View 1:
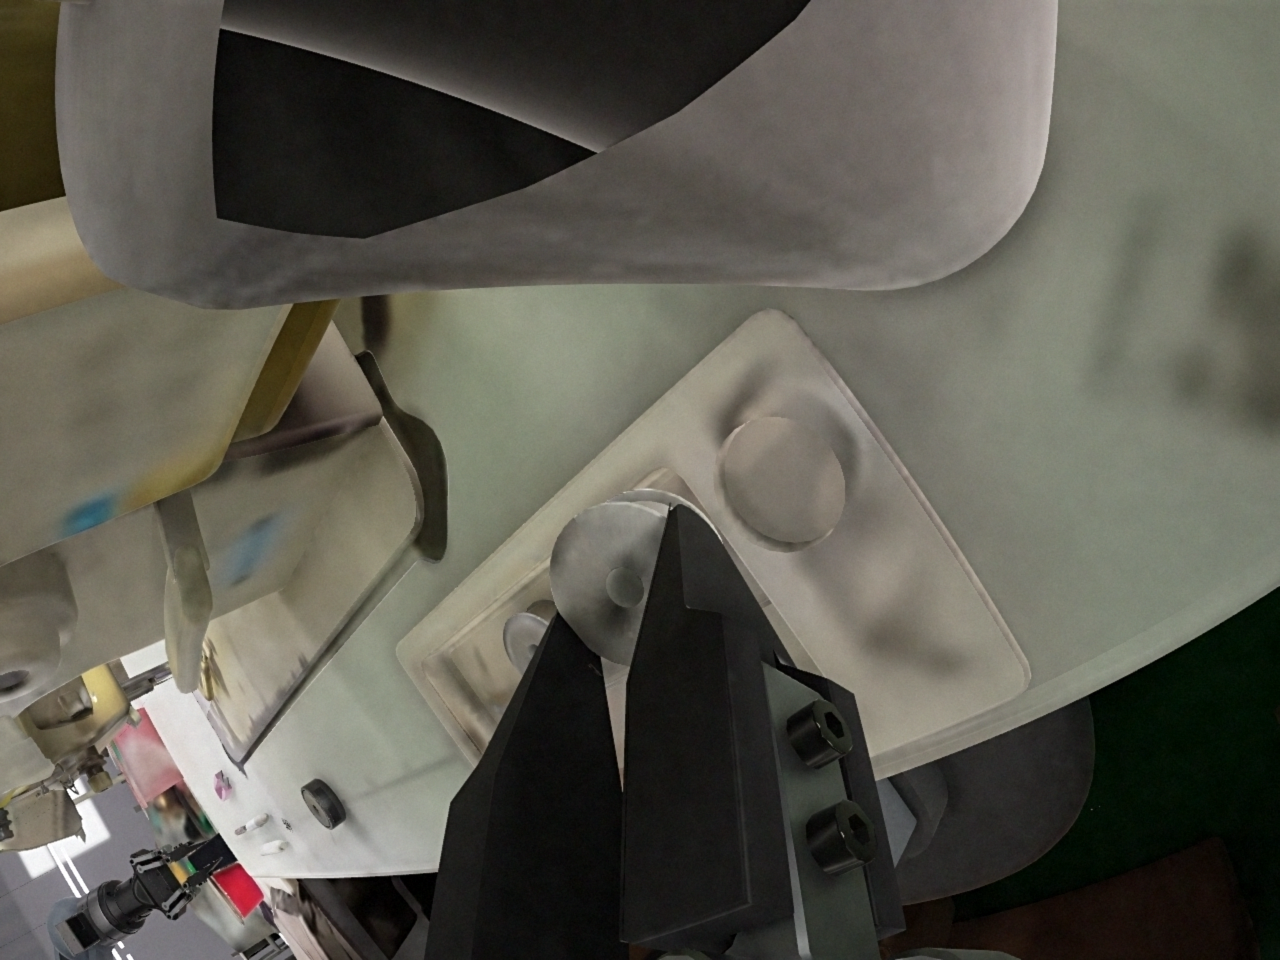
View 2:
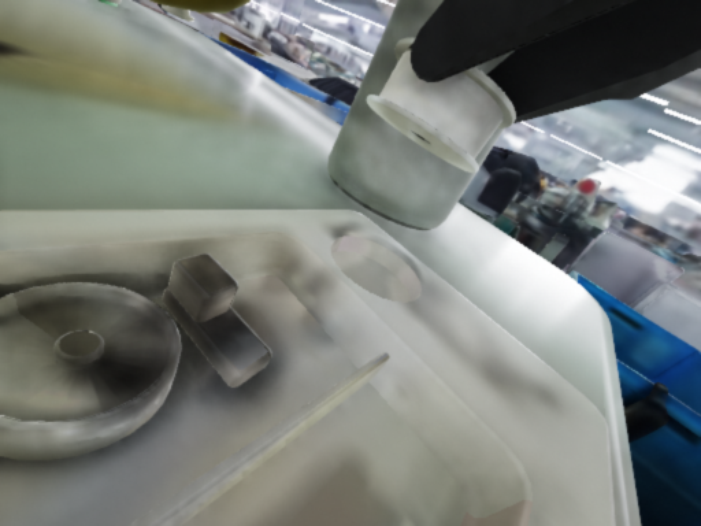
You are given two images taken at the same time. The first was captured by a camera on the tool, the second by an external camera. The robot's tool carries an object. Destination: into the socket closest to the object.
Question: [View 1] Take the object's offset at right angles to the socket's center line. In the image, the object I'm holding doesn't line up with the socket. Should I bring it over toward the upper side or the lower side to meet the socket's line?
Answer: upper
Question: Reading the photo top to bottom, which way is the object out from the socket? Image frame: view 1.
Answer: Toward the bottom
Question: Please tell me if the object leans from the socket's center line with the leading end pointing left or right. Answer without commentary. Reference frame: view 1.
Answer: left
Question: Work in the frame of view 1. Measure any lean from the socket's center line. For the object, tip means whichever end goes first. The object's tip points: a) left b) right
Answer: a
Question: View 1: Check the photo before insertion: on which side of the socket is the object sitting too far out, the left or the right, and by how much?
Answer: The left, 8.5 mm
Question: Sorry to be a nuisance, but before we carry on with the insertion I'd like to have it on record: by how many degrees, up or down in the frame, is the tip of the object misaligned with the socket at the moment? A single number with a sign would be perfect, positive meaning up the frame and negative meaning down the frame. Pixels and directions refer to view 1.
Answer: -7°
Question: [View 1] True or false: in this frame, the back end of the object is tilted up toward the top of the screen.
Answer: True
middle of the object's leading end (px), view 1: (652, 566)
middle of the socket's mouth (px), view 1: (776, 486)
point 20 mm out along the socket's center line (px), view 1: (736, 521)
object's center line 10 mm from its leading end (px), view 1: (625, 586)
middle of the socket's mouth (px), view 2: (377, 265)
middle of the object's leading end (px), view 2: (420, 138)
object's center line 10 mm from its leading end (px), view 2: (452, 88)
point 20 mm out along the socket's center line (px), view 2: (415, 202)
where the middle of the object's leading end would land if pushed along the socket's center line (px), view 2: (349, 266)
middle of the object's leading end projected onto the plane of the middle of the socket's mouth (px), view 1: (735, 502)
